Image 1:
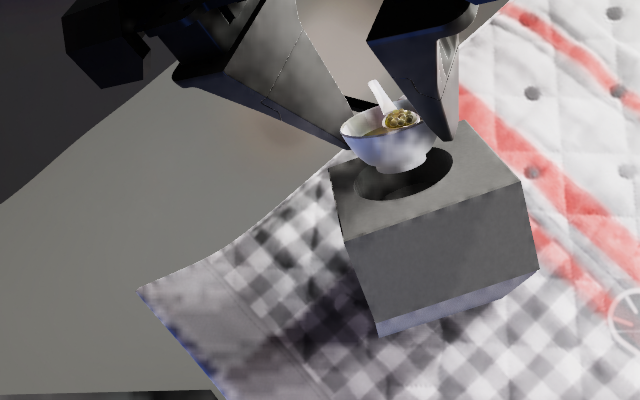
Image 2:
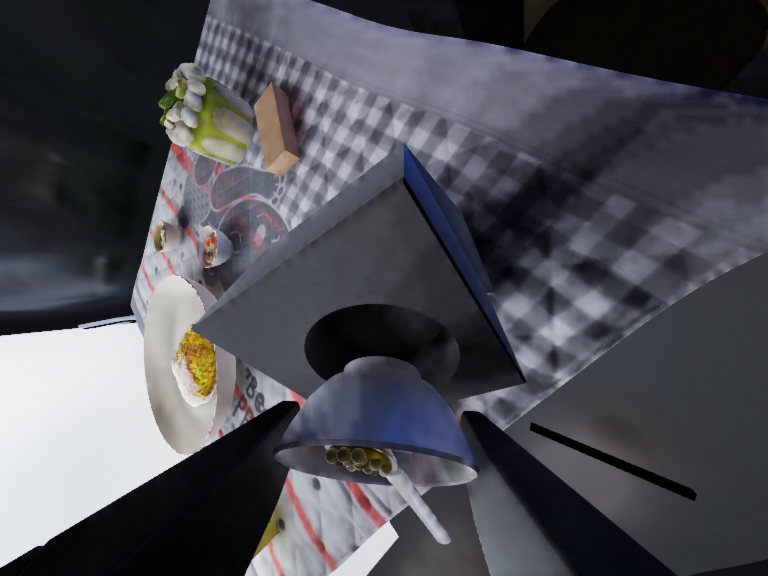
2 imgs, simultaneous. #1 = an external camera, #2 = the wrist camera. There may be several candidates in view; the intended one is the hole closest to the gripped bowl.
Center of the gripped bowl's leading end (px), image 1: (401, 162)
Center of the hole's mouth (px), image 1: (402, 172)
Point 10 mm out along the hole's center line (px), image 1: (395, 150)
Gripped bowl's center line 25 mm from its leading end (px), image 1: (386, 105)
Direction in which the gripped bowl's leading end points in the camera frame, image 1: [0.28, 0.88, 0.38]
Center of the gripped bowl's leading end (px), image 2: (381, 376)
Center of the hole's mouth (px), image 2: (380, 360)
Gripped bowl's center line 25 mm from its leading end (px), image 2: (372, 502)
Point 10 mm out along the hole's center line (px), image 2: (377, 397)
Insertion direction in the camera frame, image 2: [0.06, -0.62, 0.79]
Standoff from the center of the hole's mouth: 3 mm
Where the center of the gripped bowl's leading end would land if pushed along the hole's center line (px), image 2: (382, 366)
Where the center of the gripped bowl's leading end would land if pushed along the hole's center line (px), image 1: (403, 169)
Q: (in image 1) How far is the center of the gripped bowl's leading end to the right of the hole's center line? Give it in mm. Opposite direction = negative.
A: 1
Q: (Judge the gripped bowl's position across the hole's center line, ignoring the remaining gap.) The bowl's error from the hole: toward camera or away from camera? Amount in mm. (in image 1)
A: Away from camera, 2 mm.
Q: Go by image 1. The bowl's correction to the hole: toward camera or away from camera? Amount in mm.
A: Toward camera, 2 mm.
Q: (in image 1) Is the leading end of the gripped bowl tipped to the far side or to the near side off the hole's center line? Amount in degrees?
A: Near side, 5 degrees
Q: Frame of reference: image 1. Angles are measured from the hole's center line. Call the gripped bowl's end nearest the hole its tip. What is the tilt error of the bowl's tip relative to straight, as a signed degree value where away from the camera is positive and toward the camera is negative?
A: -5°
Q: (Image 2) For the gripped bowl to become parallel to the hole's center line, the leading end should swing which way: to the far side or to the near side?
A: Far side
